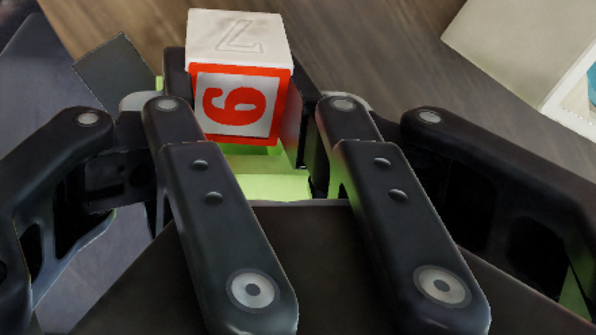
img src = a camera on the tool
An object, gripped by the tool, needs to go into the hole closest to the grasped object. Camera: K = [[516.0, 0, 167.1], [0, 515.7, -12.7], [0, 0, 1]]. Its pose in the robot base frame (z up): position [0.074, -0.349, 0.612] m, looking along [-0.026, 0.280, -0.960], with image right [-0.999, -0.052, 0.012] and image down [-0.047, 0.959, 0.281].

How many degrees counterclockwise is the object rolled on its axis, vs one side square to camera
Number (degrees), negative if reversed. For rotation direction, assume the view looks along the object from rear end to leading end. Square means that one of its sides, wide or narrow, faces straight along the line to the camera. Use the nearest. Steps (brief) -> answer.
Across its leading end, its midline runs from (181, 108) to (273, 115)
Square to the camera, that would run from (181, 105) to (273, 119)
So it's rolled about 7° counterclockwise
Final answer: +7
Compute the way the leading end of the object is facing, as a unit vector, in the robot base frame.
[-0.02, 0.98, -0.20]
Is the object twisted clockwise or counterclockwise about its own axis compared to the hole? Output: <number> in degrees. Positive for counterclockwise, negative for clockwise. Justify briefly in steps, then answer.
Across its leading end, its midline runs from (181, 108) to (273, 115)
Matched to the hole, that would run from (181, 111) to (272, 113)
So it's rolled about 4° clockwise
Final answer: -4
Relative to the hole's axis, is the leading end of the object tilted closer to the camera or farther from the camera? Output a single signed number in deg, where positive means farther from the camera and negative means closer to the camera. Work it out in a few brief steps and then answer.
Leading end at (227, 112)
30 mm back along its center line: (236, 35)
If it were straight, that would be at (235, 35)
The difference has a component of 0.2 px farther from the camera
At about 1.78 px/mm, that's 0.2 / 1.78 = 0.1 mm
Its rear end leans asin(0.1 / 30) = 0° that way
Final answer: 0
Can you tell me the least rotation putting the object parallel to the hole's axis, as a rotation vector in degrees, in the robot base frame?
[0, 0, 1]
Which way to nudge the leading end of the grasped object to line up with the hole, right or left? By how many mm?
0.1 mm right
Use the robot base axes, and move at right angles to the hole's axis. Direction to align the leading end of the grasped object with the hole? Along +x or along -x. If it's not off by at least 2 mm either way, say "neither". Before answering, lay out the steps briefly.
Move right ≈ 0.1 mm, along [-0.98, 0.01, 0.17]
Move farther from the camera ≈ -0.7 mm, along [-0.17, -0.20, -0.96]
x: 0.1 × -0.98 + -0.7 × -0.17 = 0.0 mm
Final answer: neither
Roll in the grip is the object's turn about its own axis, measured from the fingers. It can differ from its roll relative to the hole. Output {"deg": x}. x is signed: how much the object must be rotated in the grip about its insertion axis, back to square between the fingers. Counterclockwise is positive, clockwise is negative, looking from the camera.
{"deg": 6}
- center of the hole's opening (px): (226, 119)
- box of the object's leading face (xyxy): [179, 80, 279, 149]
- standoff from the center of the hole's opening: 2.3 mm
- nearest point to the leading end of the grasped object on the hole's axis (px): (227, 113)
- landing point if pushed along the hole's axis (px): (226, 117)
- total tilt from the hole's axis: 1°
